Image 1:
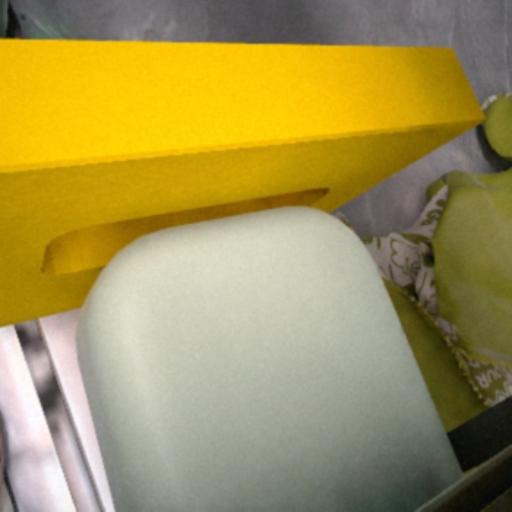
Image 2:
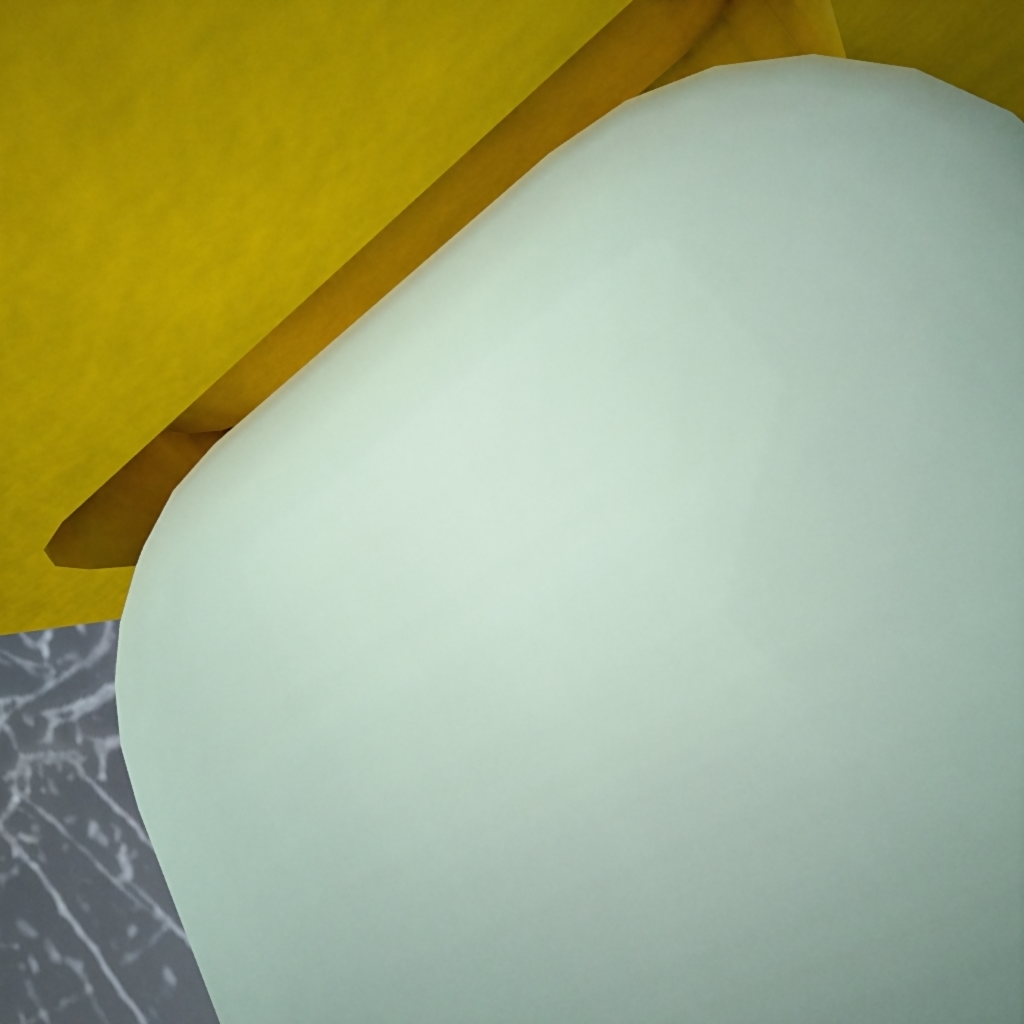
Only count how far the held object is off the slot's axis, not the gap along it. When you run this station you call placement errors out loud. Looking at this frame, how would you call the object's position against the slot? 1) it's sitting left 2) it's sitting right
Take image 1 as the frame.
2
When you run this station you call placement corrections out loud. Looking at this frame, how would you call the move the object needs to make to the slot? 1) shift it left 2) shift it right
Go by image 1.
1
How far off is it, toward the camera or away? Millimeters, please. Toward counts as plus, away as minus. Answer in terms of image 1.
+1.6 mm
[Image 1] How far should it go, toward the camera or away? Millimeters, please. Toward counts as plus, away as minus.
-1.6 mm
